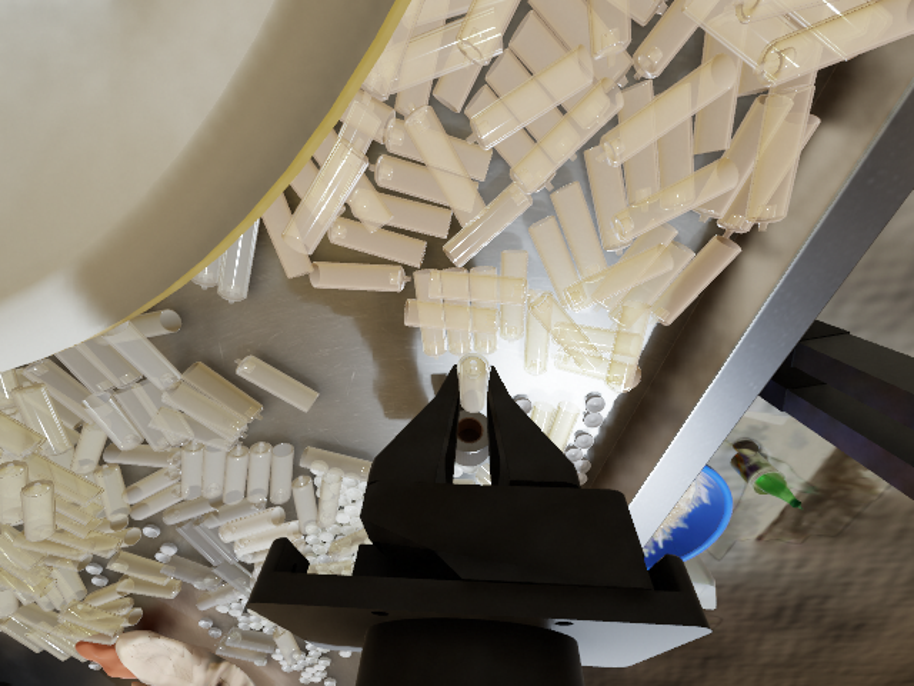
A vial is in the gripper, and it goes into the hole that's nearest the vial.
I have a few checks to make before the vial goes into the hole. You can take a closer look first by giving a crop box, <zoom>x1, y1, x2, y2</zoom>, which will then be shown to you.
<zoom>360, 310, 530, 480</zoom>
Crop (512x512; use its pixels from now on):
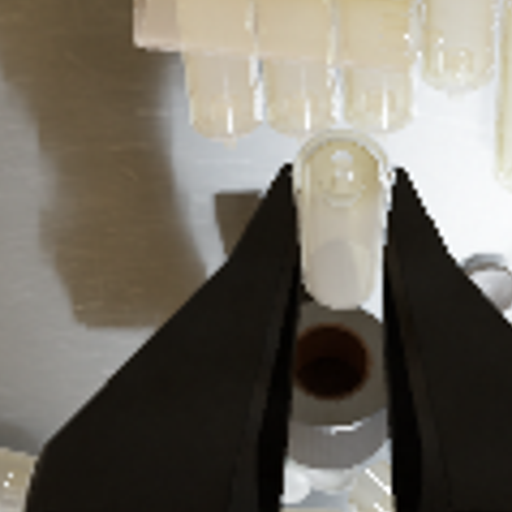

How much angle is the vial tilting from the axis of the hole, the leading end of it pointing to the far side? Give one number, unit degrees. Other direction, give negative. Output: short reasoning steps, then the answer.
If it were straight, the vial would be seen about 32° from end-on
It's seen about 17° from end-on
Its rear end leans 32 - 17 = 15° to the near side, so its leading end points to the far side
=> 15

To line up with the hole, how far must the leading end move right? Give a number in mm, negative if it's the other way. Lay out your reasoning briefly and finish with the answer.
Leading end at (341,271), hole at (329,361)
Gap along the axis ≈ 22.3 mm
Pushed straight in, it lands at (339,330)
Its miss has a component of 8.7 px right
Scale that way ≈ 5.02 px/mm
Offset = 8.7 / 5.02 = 1.7 mm
=> -1.7

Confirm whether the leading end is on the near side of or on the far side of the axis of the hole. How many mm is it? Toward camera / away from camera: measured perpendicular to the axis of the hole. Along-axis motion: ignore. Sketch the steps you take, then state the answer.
Leading end at (341,271), hole at (329,361)
Gap along the axis ≈ 22.3 mm
Pushed straight in, it lands at (339,330)
Its miss has a component of 30.6 px to the far side
Scale that way ≈ 4.55 px/mm
Offset = 30.6 / 4.55 = 6.7 mm
=> 6.7 mm to the far side

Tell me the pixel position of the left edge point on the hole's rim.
(291,359)

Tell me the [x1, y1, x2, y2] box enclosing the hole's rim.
[291, 327, 368, 396]

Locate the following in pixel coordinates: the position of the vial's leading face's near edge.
(340,309)

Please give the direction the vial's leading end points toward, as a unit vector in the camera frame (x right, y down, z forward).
[0.04, 0.44, 0.90]

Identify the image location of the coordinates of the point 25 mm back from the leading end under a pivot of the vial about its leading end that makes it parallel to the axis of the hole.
(344,190)
